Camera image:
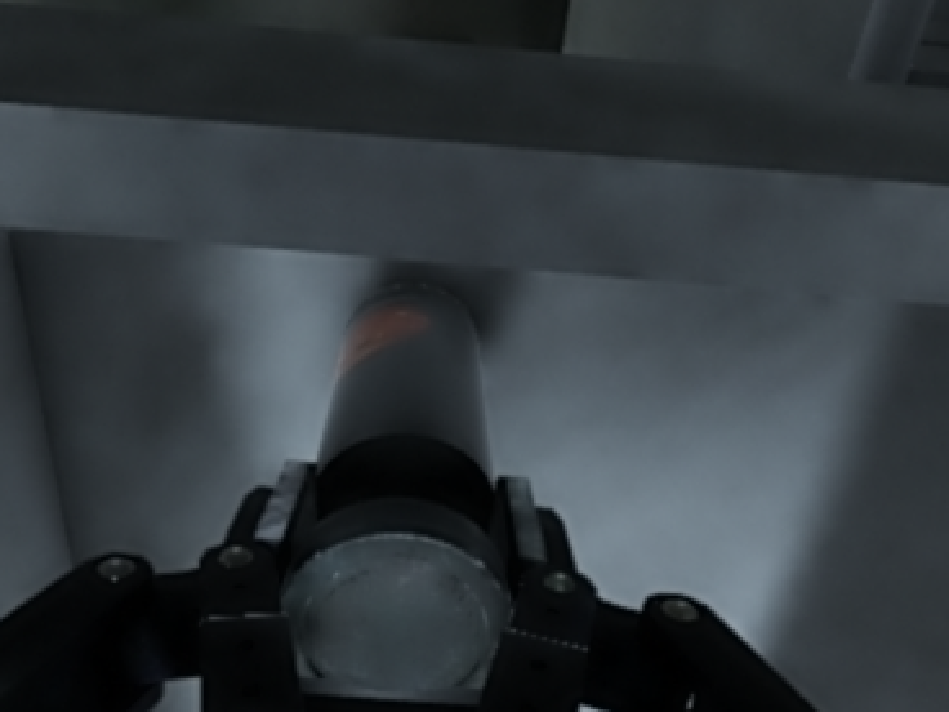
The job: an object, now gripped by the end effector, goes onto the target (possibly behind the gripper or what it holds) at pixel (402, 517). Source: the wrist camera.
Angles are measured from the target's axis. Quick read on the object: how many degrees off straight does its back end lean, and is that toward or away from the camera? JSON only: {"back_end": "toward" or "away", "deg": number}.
{"back_end": "toward", "deg": 4}

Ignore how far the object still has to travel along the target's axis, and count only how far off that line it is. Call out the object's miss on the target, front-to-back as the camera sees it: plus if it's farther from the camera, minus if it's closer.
-2.1 mm

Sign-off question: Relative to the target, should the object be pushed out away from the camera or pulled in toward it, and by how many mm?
Out away from the camera, 2.1 mm

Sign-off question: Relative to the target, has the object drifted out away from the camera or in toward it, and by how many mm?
In toward the camera, 2.1 mm
